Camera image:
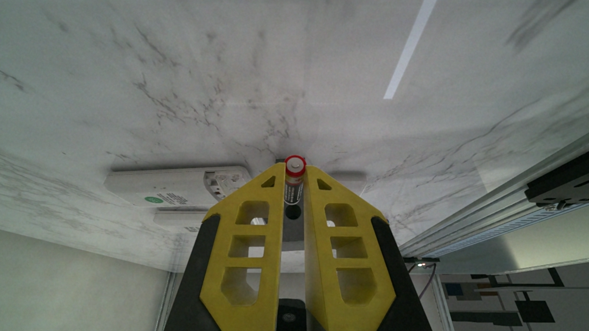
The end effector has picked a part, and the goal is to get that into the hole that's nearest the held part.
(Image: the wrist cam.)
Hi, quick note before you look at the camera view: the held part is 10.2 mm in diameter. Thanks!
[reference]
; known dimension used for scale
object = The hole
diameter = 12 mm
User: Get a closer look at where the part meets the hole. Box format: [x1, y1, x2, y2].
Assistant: [260, 150, 360, 250]
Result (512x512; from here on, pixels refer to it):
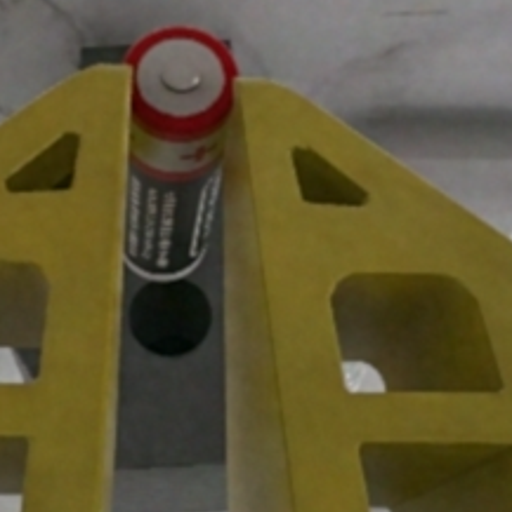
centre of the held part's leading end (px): (161, 240)
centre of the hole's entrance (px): (170, 315)
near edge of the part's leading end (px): (164, 283)
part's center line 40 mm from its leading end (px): (178, 93)
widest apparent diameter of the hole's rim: 84 px
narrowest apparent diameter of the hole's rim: 80 px
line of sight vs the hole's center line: 20 degrees
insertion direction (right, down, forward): [0.02, 0.51, 0.86]
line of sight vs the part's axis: 19 degrees
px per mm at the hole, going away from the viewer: 6.7
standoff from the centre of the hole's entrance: 34 mm
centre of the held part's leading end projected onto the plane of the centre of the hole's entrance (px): (168, 335)
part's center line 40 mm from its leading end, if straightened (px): (149, 63)

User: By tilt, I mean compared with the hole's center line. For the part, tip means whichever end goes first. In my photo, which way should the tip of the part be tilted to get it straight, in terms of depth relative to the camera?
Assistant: Toward the camera

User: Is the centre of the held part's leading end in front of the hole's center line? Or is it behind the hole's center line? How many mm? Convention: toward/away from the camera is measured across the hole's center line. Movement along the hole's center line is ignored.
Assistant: in front, 3 mm

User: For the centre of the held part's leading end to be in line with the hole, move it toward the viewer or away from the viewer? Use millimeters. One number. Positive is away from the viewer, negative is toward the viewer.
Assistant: 3

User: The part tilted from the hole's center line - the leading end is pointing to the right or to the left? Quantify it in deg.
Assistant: left, 3 degrees

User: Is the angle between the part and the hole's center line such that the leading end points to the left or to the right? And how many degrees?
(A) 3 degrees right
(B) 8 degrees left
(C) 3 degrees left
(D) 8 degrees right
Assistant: C
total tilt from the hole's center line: 6 degrees
